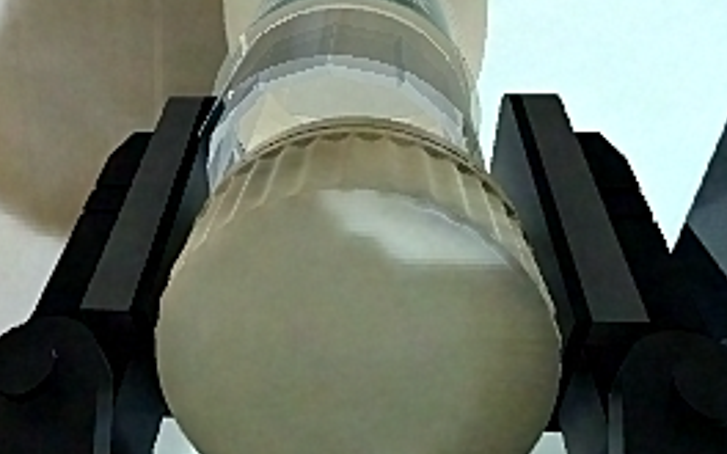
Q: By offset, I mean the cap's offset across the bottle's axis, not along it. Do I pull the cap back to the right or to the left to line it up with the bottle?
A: left
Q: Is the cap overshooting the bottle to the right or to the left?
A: right
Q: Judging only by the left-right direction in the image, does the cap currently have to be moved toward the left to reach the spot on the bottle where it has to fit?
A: Yes
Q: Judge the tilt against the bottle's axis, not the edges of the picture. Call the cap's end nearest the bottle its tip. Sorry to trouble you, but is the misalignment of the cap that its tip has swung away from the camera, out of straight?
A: Yes
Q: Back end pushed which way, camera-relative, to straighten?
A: Away from the camera.
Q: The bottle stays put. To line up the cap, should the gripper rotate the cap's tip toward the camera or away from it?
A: Rotate the tip 9° toward the camera.
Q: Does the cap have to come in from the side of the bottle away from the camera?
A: Yes
